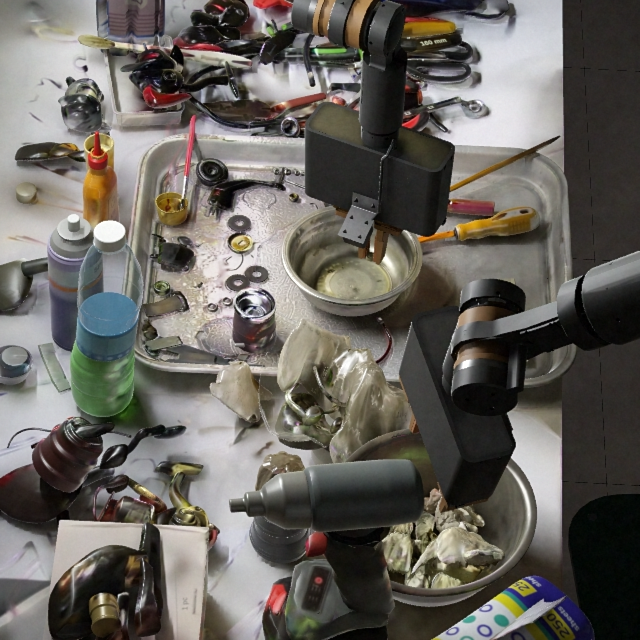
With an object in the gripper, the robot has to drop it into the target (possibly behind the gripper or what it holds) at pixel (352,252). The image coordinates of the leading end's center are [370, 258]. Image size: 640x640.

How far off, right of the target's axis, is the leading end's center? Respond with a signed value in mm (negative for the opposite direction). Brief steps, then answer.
Leading end at [370, 258], target at [352, 252]
Gap along the axis ≈ 3.0 mm
Pushed straight in, it lands at [370, 260]
Its miss has a component of 19.2 px right
Scale that way ≈ 1.0 px/mm
Offset = 19.2 / 1.0 = 19.2 mm
Answer: 19.2

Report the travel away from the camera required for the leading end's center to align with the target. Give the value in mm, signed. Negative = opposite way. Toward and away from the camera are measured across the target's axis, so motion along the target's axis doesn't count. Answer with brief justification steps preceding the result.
Leading end at [370, 258], target at [352, 252]
Gap along the axis ≈ 3.0 mm
Pushed straight in, it lands at [370, 260]
Its miss has a component of 6.1 px closer to the camera
Scale that way ≈ 0.7 px/mm
Offset = 6.1 / 0.7 = 8.7 mm
Answer: 8.7
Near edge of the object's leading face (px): [370, 261]
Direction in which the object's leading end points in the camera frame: [-0.04, 0.71, 0.70]
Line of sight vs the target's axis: 45°
